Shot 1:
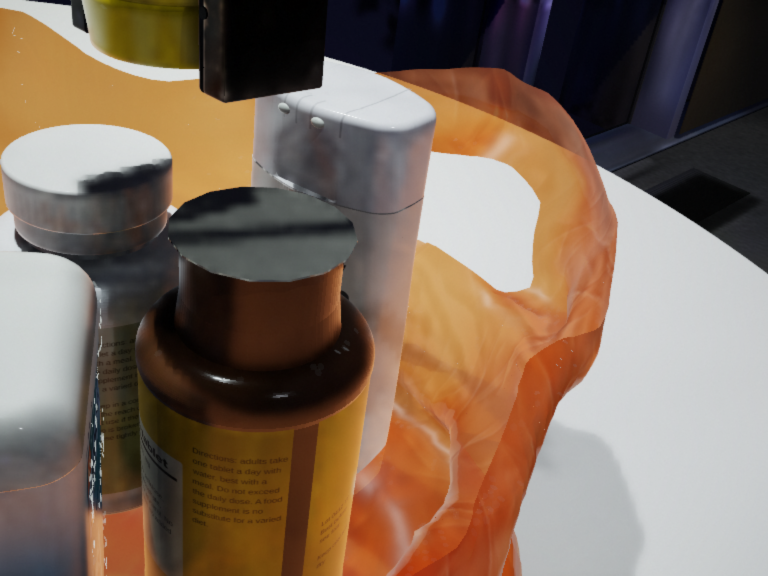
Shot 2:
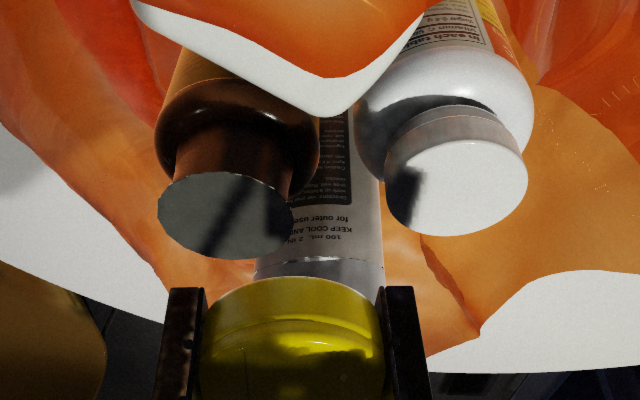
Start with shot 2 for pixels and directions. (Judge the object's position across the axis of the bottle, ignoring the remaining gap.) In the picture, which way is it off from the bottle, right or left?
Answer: right

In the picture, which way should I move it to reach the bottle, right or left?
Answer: left

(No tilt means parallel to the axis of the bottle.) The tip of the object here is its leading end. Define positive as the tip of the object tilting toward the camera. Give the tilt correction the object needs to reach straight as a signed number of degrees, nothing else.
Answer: 4

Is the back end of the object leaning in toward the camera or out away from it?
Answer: toward

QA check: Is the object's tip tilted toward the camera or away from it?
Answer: The tip is tilted 4° away from the camera.

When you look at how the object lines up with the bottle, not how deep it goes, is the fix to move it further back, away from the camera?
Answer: Yes

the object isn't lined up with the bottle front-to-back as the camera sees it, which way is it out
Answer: forward, toward the camera

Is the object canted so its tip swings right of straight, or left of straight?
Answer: Left

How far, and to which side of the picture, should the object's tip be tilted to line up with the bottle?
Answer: 3° to the right
